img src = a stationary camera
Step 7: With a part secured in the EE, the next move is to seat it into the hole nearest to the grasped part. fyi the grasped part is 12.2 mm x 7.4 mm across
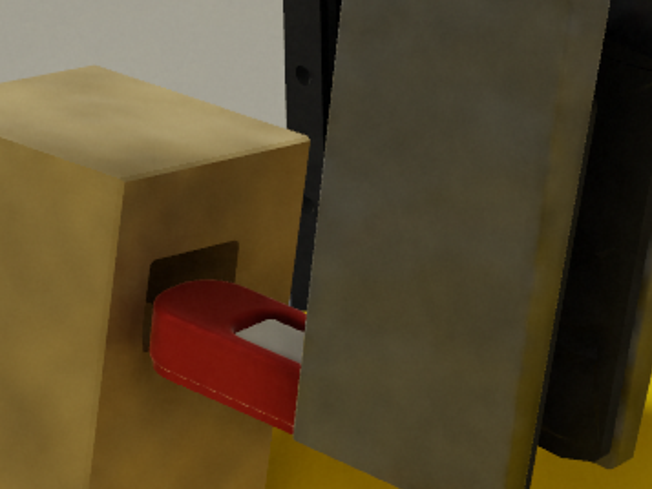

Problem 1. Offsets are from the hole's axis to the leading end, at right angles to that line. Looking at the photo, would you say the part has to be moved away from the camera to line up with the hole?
Yes

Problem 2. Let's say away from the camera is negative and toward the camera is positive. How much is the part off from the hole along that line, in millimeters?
+5.8 mm

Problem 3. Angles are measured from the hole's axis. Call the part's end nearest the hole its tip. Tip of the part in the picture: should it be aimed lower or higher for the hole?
lower

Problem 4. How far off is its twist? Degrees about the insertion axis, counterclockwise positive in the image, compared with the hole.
+7

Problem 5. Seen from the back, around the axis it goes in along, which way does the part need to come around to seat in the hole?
Clockwise

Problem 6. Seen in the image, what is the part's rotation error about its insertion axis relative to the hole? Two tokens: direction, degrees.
anticlockwise 7

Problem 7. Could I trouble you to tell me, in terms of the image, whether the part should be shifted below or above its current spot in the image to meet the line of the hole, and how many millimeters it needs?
Above, 2.9 mm
